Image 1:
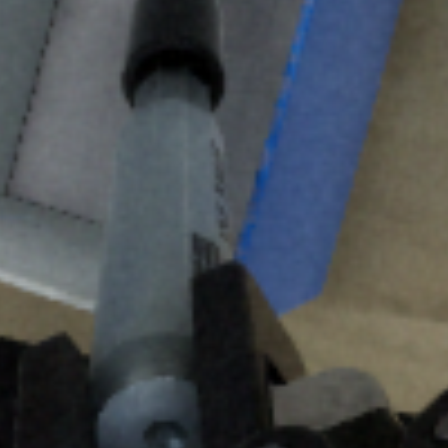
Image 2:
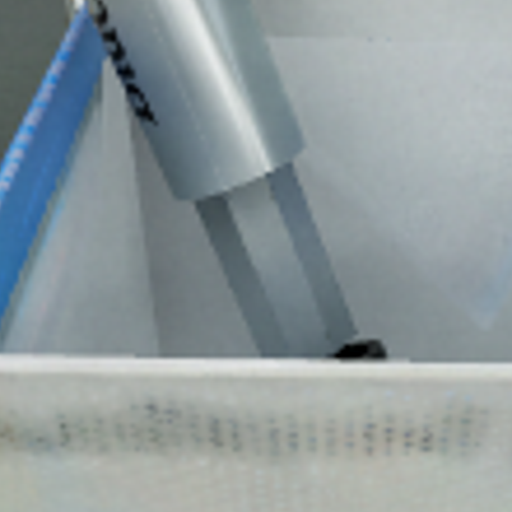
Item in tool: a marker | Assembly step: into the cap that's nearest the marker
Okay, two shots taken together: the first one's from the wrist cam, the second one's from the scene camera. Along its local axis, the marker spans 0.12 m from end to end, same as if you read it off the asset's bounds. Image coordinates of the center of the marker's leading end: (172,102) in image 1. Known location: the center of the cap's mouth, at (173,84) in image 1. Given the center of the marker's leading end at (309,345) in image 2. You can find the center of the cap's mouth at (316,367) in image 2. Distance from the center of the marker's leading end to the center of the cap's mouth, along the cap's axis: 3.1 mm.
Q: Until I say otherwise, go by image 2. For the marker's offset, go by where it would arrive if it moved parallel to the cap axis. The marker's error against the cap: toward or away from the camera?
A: Away
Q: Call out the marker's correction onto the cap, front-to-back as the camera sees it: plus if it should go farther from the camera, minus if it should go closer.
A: -2.7 mm
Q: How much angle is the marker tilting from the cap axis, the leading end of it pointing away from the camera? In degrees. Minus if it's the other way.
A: +10.9
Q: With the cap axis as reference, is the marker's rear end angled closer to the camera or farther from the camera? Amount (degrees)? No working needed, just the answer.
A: Closer, 10.9°
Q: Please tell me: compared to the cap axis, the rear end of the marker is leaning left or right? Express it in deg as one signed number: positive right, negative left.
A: -1.5
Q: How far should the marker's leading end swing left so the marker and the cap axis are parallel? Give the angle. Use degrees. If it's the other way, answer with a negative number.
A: +1.5
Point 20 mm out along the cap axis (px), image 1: (170,136)
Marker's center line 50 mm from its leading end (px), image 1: (171,205)
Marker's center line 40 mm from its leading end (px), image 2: (207,101)
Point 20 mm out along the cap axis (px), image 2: (269,246)
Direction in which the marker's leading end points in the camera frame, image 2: [0.35, 0.85, 0.39]
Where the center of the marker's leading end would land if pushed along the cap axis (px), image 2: (316,363)
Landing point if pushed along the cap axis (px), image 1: (172,95)
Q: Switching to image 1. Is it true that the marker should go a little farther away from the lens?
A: No
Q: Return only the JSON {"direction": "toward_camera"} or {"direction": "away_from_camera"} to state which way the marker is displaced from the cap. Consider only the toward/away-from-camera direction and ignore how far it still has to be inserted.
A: {"direction": "away_from_camera"}
